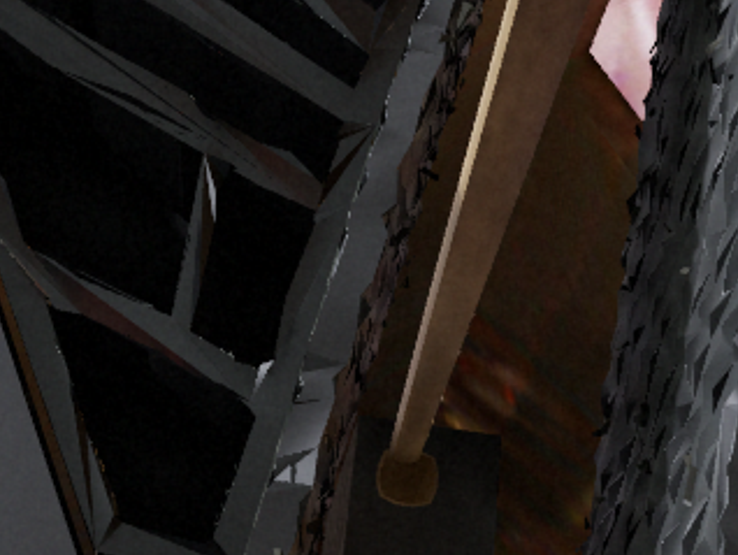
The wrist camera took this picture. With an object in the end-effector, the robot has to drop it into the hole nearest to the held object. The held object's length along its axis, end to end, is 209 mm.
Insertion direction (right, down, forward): [-0.19, 0.47, 0.86]
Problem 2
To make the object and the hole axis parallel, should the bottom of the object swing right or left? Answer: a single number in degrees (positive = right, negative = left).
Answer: -1
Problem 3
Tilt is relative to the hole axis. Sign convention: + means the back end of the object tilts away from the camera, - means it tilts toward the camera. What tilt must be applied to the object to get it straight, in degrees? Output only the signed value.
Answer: +10
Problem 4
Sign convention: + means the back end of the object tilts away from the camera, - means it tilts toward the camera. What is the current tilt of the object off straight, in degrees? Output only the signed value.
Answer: -10
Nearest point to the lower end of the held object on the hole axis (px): (410, 468)
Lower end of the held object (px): (405, 448)
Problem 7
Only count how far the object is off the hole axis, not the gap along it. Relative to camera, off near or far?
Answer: Far
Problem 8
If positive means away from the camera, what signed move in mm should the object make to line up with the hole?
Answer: -3 mm
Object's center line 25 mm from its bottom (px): (418, 408)
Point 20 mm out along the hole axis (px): (427, 427)
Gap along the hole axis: 0.3 cm
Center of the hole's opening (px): (407, 476)
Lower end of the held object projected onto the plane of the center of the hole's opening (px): (402, 456)
